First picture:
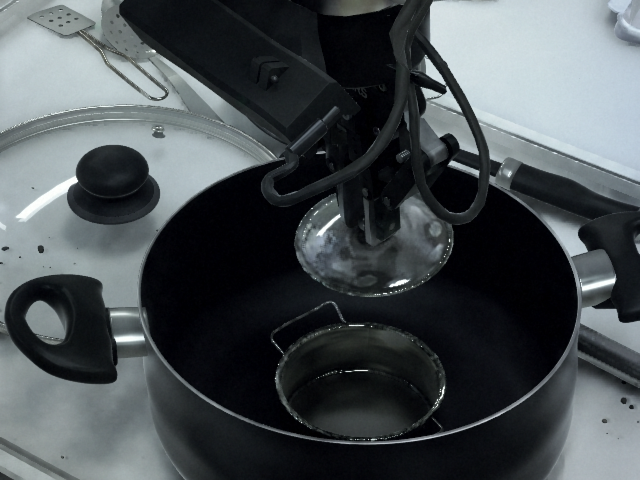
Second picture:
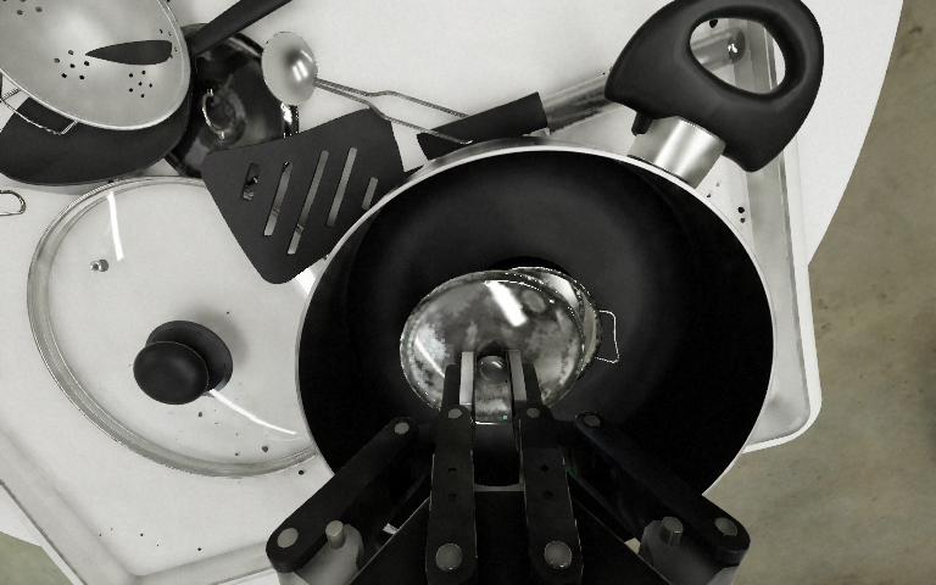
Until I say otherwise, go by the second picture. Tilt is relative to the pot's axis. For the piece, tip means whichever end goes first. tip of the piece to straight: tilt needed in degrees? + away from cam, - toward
+6°
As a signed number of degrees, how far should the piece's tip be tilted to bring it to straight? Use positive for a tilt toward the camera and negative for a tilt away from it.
-6°
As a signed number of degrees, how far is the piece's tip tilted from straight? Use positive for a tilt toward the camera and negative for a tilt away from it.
+6°
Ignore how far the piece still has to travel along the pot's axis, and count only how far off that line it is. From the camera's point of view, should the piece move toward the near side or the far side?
Toward the far side.
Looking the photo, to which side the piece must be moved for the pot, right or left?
Right
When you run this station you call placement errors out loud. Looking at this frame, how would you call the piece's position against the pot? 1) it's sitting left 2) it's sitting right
1
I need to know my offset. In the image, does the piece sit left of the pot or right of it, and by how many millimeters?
Left of it, 16.4 mm
